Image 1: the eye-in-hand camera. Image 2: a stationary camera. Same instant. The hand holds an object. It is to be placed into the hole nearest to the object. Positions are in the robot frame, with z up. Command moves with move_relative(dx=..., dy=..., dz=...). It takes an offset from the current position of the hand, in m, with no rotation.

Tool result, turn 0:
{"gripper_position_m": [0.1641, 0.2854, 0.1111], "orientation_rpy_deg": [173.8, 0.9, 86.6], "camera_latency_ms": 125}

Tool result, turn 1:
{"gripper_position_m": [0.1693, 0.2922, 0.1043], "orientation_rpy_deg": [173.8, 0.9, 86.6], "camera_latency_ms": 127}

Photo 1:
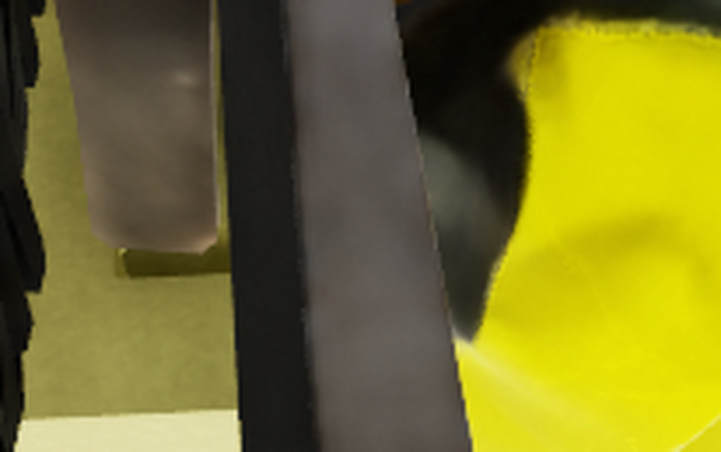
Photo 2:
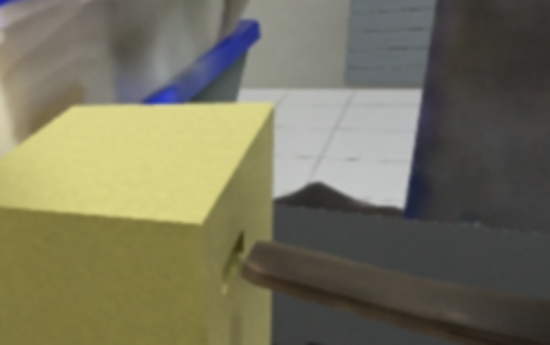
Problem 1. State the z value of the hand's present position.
0.1043
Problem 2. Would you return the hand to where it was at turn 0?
move_relative(dx=-0.0052, dy=-0.0068, dz=0.0068)
